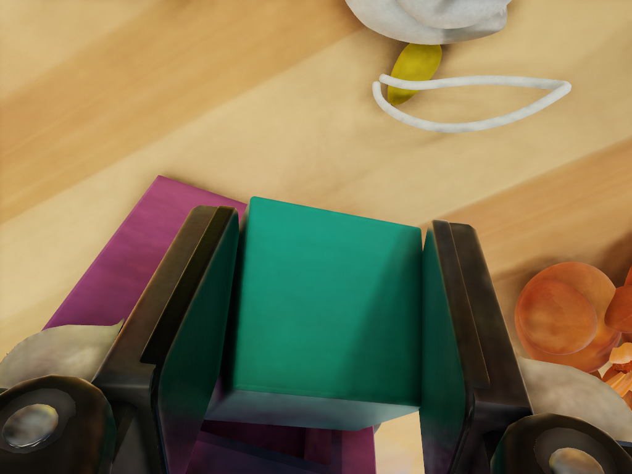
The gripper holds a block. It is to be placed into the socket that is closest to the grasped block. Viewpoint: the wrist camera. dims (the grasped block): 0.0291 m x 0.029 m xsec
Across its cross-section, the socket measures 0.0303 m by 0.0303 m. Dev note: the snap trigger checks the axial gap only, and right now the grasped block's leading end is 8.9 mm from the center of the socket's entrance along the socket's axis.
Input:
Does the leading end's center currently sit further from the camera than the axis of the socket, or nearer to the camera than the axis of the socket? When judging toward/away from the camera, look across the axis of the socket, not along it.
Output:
Further

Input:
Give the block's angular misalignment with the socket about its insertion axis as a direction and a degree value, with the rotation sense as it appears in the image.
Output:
anticlockwise 12 deg

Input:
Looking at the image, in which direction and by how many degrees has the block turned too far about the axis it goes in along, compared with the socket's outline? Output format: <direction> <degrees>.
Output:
counterclockwise 12

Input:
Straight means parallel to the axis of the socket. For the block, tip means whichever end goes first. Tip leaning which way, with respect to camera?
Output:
Away from the camera.

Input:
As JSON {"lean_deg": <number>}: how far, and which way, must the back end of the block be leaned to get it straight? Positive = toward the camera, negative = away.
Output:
{"lean_deg": -31}

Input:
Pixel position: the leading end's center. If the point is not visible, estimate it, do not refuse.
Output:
(286, 346)

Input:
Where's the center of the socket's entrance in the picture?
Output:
(260, 381)

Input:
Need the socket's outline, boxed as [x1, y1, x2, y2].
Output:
[162, 311, 333, 466]

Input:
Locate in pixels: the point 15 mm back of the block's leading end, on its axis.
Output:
(310, 324)

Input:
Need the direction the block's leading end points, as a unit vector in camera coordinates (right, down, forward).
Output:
[-0.32, 0.42, 0.85]

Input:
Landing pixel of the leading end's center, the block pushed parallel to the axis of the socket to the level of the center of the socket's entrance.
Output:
(272, 378)

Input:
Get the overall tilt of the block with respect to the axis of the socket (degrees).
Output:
32°
